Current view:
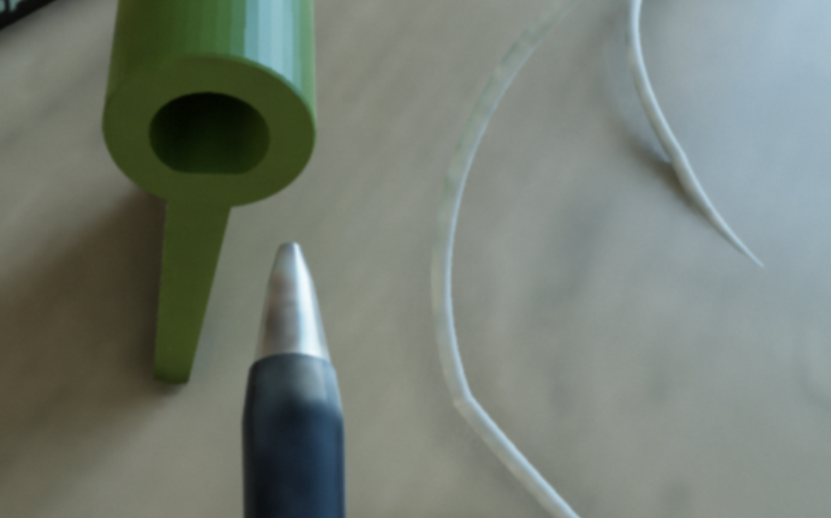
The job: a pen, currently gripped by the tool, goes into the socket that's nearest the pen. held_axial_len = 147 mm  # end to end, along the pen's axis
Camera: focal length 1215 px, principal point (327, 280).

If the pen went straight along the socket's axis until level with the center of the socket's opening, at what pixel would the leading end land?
(289, 105)

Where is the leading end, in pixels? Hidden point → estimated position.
(289, 248)

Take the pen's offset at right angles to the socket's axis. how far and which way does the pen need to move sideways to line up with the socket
10.0 mm left

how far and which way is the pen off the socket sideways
10.0 mm right

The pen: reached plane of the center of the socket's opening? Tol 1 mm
no

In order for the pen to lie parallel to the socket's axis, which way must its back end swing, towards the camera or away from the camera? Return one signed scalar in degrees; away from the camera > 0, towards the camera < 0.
-6.7

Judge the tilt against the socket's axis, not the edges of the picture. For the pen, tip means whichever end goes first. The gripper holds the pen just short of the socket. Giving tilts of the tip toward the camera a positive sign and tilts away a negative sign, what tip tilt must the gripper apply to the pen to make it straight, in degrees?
-6.7°

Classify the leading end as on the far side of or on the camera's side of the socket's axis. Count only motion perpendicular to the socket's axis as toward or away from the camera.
camera's side

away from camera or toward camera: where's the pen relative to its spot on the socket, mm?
toward camera, 6.1 mm

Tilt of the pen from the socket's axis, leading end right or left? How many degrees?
0.0°

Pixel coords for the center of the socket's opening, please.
(209, 137)
